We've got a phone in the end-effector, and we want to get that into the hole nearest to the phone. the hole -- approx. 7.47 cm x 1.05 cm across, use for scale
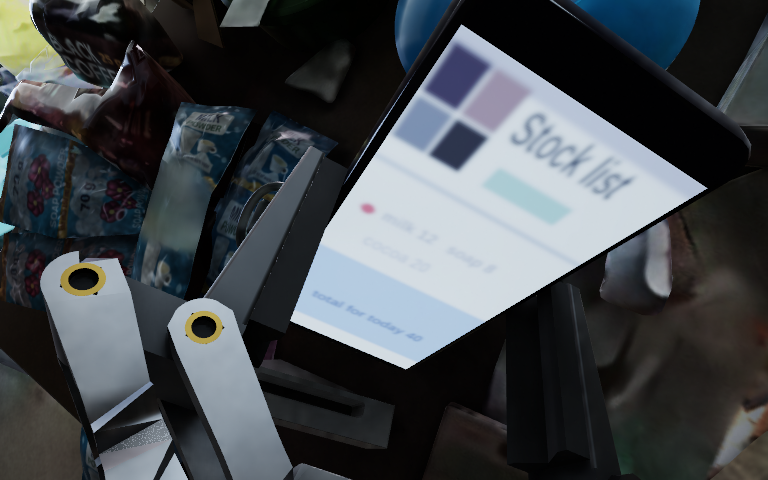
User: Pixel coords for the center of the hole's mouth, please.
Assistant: (310, 395)
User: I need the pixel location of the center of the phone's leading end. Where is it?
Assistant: (338, 337)
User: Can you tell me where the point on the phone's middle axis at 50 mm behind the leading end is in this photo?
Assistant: (388, 290)
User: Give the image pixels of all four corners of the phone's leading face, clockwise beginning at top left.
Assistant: (274, 301), (401, 355), (398, 371), (268, 317)
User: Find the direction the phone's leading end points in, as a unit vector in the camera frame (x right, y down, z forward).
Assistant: [-0.45, 0.52, 0.73]
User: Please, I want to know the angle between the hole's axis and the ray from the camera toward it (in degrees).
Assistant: 13°
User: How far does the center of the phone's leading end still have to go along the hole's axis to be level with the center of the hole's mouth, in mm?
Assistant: Hard to tell from nearly end-on: roughly 97 to 128 mm. A look from the side would settle it.
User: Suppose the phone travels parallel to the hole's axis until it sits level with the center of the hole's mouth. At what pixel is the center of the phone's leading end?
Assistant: (298, 371)
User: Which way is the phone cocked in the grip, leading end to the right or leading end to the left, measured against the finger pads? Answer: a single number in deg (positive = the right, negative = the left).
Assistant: 0
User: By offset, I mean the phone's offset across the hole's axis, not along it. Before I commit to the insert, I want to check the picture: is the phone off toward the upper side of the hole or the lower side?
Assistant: It's off toward the upper side in the picture.
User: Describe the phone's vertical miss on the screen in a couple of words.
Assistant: Too far up
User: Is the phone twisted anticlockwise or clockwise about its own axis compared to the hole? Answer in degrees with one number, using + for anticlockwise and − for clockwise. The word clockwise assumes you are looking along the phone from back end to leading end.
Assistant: -3
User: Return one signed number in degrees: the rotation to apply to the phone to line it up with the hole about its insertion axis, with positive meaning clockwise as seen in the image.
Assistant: -3
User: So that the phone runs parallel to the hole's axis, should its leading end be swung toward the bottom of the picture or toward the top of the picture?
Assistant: up
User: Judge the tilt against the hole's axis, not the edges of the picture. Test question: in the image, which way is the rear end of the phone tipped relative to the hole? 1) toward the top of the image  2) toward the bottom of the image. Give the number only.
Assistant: 1
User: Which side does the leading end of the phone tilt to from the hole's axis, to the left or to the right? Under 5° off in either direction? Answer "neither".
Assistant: left
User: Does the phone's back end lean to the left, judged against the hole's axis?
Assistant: no
